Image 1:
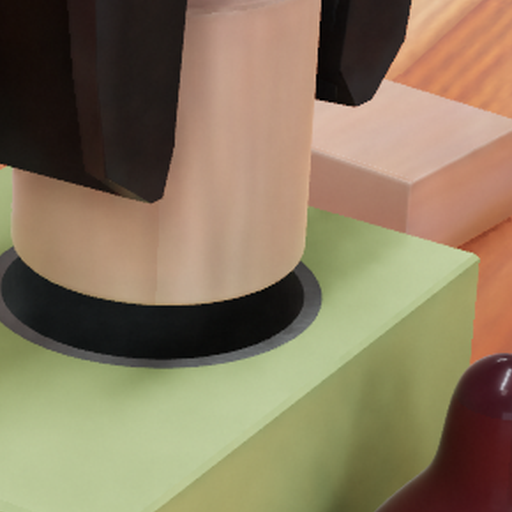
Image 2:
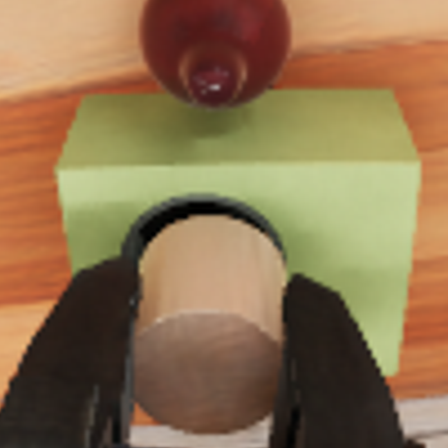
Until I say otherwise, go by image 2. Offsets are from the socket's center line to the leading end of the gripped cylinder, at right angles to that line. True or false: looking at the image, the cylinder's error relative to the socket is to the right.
True
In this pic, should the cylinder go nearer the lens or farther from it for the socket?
Farther
